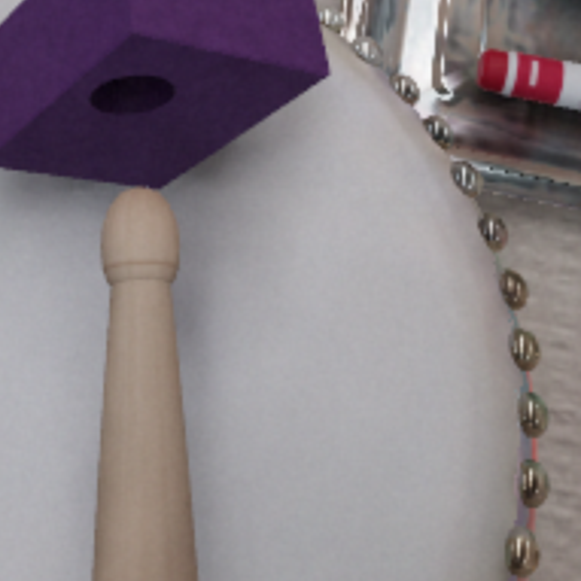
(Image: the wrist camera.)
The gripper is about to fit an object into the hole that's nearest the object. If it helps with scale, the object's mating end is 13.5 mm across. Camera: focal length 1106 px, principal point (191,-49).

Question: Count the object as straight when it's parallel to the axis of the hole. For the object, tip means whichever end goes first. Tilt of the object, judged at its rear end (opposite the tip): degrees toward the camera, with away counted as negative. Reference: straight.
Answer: -6°

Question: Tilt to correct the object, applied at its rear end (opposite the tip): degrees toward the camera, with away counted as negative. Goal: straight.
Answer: 6°

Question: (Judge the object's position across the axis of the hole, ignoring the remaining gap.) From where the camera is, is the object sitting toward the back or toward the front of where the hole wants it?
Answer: back

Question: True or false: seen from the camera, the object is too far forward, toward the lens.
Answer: False

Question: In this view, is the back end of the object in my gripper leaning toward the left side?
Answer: Yes
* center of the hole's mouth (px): (132,95)
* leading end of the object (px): (139,188)
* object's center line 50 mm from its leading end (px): (144,507)
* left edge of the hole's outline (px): (89,100)
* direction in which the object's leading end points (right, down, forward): [-0.04, -0.89, 0.45]

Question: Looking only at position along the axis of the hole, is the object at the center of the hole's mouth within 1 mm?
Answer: no
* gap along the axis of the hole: 16.7 mm
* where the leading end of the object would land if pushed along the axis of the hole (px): (130,101)
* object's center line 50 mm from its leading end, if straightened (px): (173,502)
